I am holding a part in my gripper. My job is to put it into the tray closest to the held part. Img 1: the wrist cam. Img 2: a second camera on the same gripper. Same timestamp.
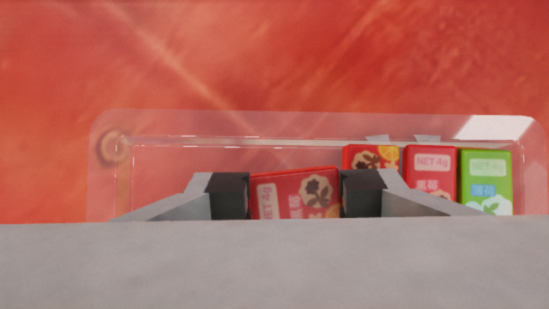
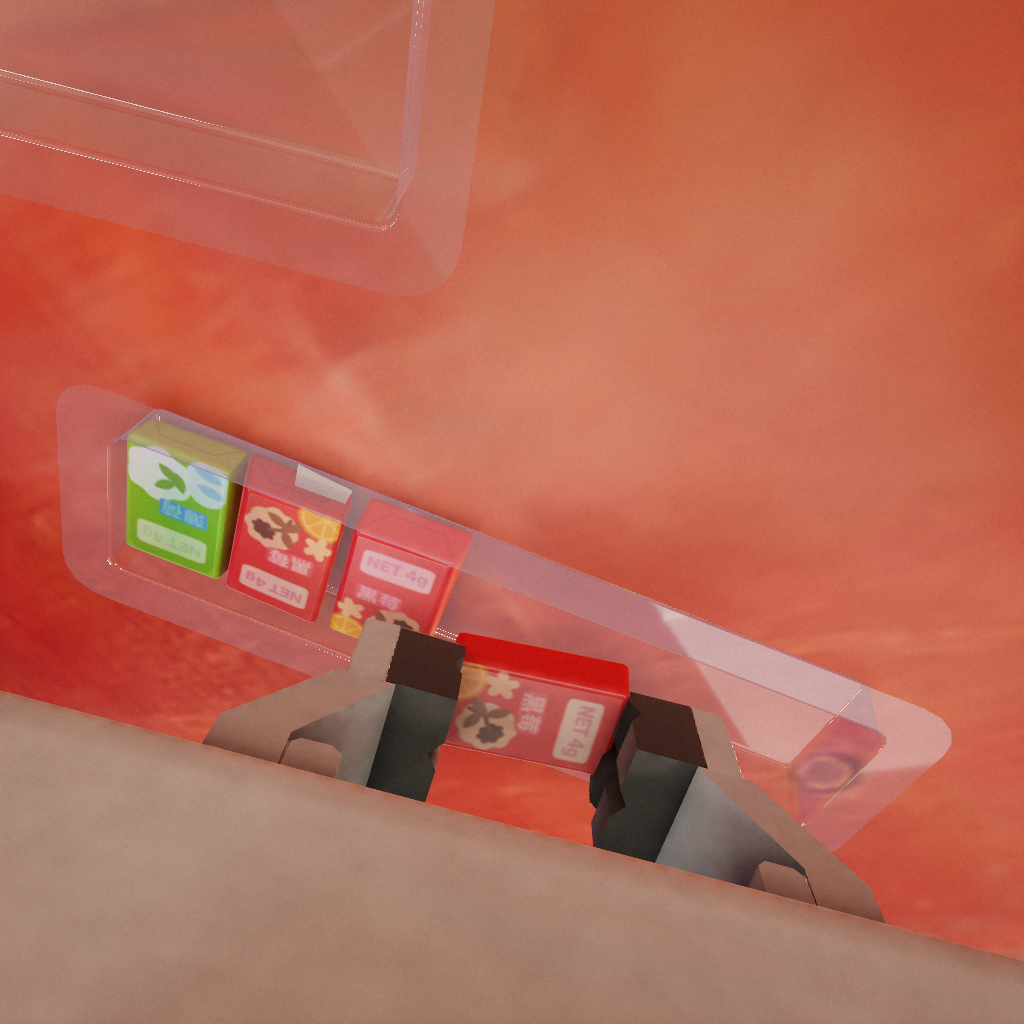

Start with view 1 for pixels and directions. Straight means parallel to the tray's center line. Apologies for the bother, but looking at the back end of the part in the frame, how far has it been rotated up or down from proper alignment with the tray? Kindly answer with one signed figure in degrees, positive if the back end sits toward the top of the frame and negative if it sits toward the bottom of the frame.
-11°
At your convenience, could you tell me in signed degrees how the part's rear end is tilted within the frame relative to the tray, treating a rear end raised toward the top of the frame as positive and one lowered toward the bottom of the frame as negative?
-11°
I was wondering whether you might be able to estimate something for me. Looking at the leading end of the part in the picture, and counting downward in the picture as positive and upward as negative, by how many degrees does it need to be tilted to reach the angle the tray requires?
+11°
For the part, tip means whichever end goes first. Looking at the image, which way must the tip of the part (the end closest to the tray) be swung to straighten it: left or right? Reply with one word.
left
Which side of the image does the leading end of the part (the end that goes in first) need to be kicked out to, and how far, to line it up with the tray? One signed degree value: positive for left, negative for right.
5°
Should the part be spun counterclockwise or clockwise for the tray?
Clockwise
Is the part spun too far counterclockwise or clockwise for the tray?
Counterclockwise
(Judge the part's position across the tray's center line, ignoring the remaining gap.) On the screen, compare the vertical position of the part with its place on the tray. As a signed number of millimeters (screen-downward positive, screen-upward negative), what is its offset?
+2.7 mm
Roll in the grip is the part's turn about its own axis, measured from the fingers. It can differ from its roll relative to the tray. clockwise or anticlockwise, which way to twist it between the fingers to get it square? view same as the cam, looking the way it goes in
clockwise
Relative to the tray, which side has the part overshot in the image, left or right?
Left
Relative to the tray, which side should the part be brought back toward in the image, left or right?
Right
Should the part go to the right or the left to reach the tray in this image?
The right
